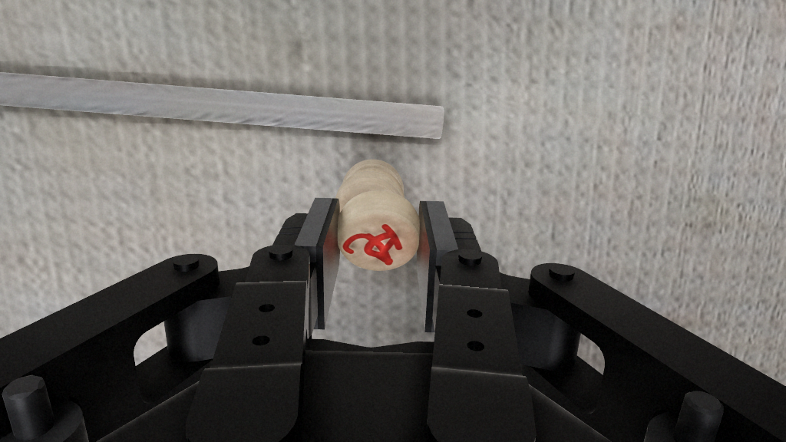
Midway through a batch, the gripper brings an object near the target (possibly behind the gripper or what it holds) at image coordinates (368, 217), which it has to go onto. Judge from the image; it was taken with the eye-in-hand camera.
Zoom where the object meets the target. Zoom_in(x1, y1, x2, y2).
zoom_in(290, 130, 460, 300)
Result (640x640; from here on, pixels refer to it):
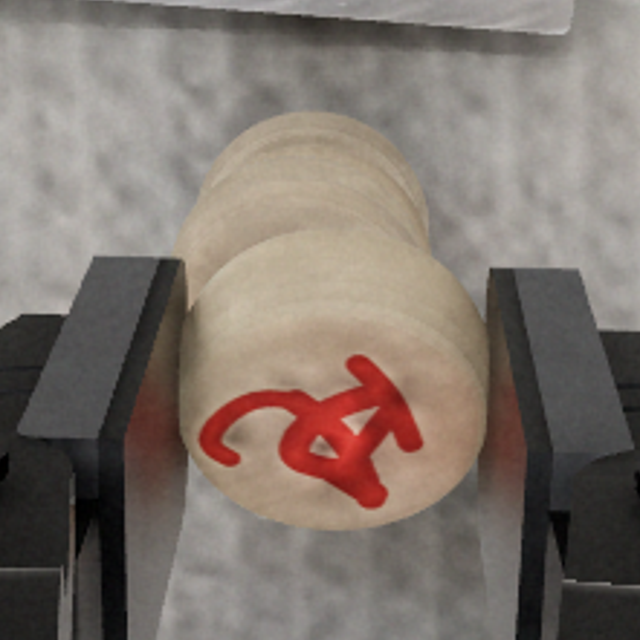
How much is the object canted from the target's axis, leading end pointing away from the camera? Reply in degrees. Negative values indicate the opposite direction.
-24
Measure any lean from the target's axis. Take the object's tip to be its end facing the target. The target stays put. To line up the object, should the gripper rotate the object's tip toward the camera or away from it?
Rotate the tip 24° away from the camera.
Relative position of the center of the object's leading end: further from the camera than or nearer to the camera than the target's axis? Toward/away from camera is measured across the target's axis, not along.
nearer
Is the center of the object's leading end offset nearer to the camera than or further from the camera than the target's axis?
nearer
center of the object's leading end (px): [336, 336]
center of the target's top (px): [294, 328]
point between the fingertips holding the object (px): [333, 413]
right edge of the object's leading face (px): [482, 353]
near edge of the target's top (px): [314, 202]
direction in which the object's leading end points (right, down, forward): [0.01, -0.65, 0.76]
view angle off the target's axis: 16°
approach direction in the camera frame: [0.01, -0.27, 0.96]
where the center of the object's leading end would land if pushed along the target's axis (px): [343, 277]
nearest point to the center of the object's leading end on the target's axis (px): [281, 392]
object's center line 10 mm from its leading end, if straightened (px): [331, 372]
